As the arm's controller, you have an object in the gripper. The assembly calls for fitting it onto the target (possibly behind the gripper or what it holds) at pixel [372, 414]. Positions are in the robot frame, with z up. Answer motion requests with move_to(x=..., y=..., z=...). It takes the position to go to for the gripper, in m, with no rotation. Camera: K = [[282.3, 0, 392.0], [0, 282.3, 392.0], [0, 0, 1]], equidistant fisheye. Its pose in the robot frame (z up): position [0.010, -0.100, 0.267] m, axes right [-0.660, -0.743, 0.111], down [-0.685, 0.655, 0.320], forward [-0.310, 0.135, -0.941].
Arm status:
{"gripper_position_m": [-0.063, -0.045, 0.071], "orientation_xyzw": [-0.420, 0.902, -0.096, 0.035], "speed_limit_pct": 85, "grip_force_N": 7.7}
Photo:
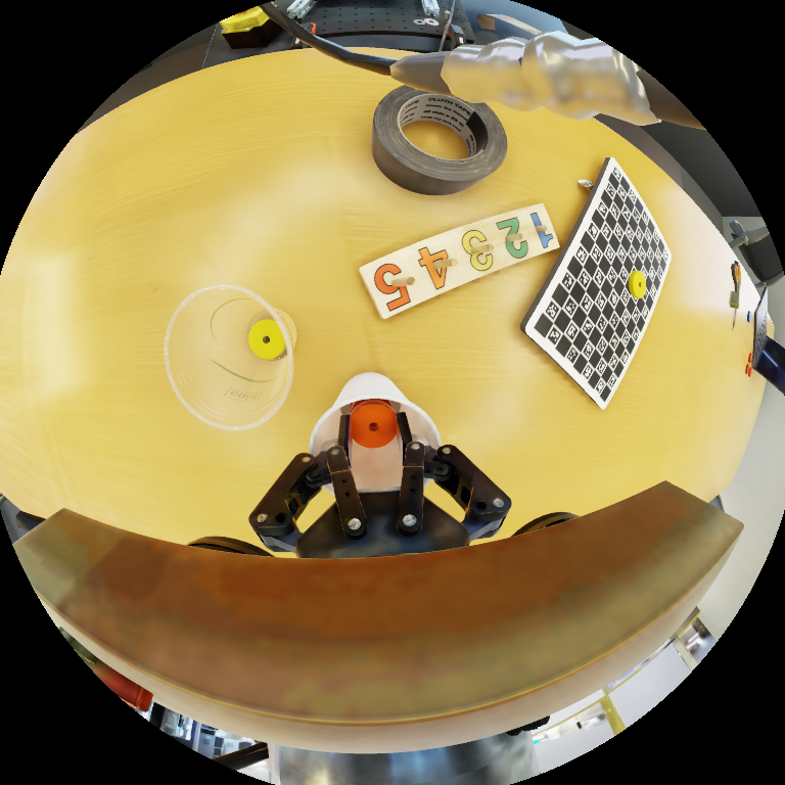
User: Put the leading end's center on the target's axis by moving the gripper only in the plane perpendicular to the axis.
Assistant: move_to(x=-0.069, y=-0.041, z=0.071)
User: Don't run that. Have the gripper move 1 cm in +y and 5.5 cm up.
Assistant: move_to(x=-0.063, y=-0.035, z=0.126)
